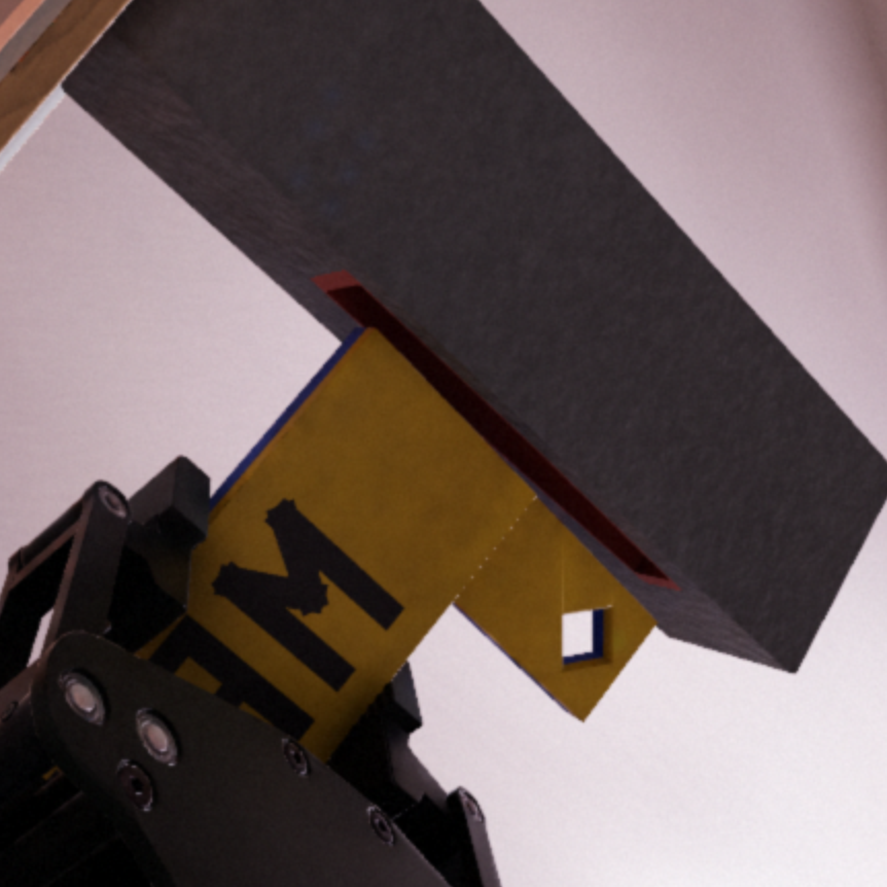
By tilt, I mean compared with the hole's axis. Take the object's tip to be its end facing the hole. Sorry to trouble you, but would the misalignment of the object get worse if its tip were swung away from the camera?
No
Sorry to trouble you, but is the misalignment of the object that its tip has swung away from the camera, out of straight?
No
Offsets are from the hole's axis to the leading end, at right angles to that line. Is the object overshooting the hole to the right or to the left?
right
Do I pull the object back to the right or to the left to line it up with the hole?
left
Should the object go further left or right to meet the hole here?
left
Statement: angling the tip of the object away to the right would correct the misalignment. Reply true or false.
false
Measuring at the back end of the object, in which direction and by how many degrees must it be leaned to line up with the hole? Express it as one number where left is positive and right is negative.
-6.0°
